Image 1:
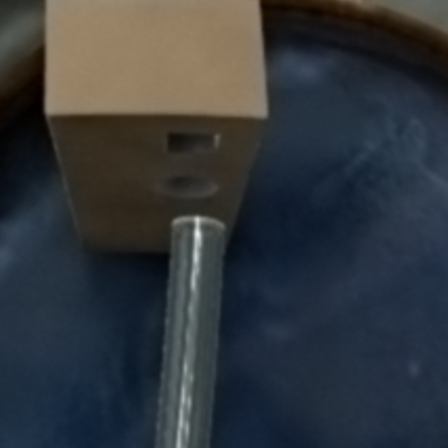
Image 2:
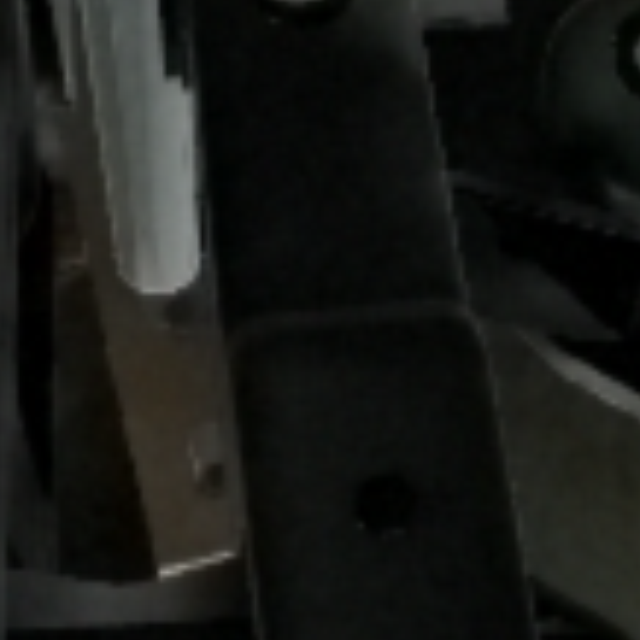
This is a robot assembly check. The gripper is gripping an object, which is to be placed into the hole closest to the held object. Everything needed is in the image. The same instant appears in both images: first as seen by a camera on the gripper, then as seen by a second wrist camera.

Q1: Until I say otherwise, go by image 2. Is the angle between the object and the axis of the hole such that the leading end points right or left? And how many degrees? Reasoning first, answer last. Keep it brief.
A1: Leading end at (158, 254)
50 mm back along its center line: (139, 58)
If it were straight, that would be at (100, 62)
The difference has a component of 38.4 px right
At about 10.52 px/mm, that's 38.4 / 10.52 = 3.7 mm
Its tail end leans asin(3.7 / 50) = 4° that way, so its leading end points left
Answer: Left, 4°
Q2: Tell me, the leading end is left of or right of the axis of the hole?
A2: Left
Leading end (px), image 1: (198, 224)
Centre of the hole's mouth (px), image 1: (187, 188)
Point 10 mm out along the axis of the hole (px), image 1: (188, 236)
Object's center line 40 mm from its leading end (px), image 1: (183, 427)
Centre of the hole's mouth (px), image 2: (186, 287)
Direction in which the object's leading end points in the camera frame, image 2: [-0.06, 0.45, 0.89]
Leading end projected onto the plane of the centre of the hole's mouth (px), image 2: (164, 275)
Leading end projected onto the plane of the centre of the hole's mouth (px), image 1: (198, 192)
